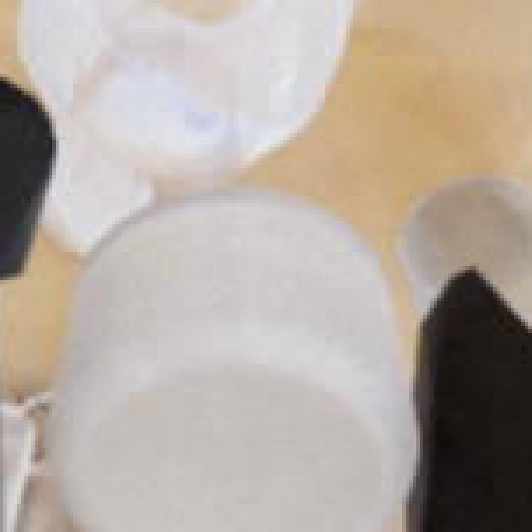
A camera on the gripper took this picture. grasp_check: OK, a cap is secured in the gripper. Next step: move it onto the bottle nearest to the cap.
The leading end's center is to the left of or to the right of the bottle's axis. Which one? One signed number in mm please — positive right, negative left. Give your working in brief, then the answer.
Leading end at [231, 314], bottle at [153, 143]
Gap along the axis ≈ 34.5 mm
Pushed straight on, it lands at [227, 142]
Its miss has a component of 73.2 px right
Scale that way ≈ 7.54 px/mm
Offset = 73.2 / 7.54 = 9.7 mm
=> +9.7
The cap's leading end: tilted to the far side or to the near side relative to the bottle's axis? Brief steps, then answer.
Leading end at [231, 314]
10 mm back along its center line: [231, 400]
If it were straight, that would be at [232, 393]
The difference has a component of 7.0 px to the far side
At about 9.34 px/mm, that's 7.0 / 9.34 = 0.7 mm
Its rear end leans asin(0.7 / 10) = 4° that way, so its leading end points to the near side
=> near side
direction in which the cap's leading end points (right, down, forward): [0.02, -0.44, 0.90]
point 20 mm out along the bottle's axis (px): [141, 228]
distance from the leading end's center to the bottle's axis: 9.7 mm
